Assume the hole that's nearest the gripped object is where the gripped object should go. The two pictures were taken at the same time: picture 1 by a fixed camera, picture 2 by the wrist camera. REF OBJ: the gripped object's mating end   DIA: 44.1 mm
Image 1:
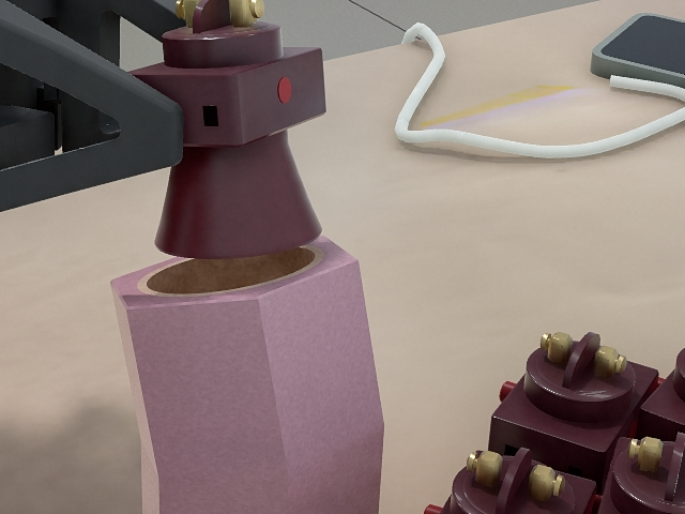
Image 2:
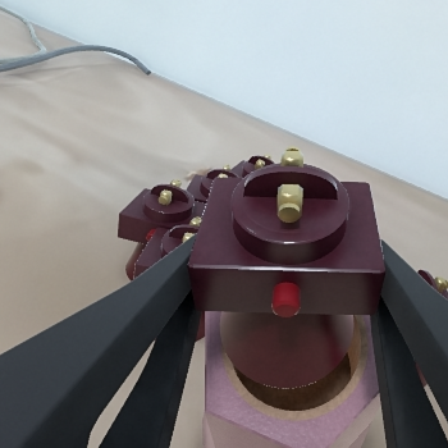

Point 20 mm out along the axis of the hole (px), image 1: x=218, y=195
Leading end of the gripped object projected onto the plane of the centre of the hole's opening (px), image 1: x=243, y=265

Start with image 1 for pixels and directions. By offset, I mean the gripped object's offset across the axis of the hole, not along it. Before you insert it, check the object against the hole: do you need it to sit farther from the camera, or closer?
Closer

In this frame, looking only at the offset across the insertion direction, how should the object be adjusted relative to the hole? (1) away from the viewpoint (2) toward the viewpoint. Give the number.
2
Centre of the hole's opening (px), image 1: x=231, y=269
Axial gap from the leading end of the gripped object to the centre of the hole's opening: 7.6 mm

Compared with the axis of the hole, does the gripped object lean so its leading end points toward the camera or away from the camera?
Away

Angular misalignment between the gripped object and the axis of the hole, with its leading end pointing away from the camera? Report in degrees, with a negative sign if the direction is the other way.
2
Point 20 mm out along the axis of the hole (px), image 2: x=298, y=305
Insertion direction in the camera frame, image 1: [0.15, 0.96, 0.23]

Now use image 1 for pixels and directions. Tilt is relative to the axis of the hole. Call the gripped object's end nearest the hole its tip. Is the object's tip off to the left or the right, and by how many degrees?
The left, 5°
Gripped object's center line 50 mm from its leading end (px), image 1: x=222, y=47
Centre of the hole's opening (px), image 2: x=295, y=335
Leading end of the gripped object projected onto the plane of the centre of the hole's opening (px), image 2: x=286, y=329
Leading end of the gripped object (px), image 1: x=238, y=237
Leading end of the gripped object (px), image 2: x=287, y=318

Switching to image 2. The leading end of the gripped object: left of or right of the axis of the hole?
Left

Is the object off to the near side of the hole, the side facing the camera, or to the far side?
far

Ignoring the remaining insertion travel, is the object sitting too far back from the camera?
Yes.
